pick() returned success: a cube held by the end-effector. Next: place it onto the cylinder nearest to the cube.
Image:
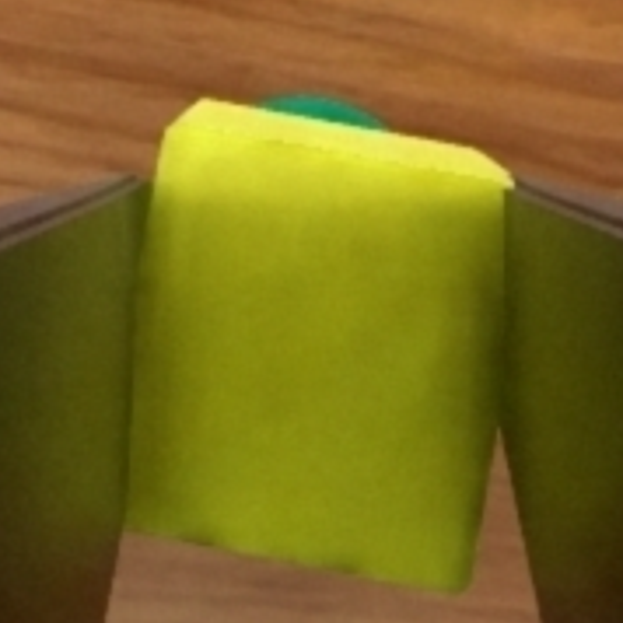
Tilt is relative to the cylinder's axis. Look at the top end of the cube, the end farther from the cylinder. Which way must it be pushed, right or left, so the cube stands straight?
Right

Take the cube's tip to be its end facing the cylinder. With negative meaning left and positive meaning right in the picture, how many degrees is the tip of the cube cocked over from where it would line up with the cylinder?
3°

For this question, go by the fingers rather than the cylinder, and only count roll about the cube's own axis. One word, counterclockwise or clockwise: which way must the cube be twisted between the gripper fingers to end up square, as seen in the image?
counterclockwise

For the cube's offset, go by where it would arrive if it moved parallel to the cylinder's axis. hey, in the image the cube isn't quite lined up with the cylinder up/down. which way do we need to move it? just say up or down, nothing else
up

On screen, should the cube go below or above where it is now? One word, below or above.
above

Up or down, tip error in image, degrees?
Up 17°

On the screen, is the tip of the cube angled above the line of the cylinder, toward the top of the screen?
Yes

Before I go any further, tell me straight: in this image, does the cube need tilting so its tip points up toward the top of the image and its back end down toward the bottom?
No
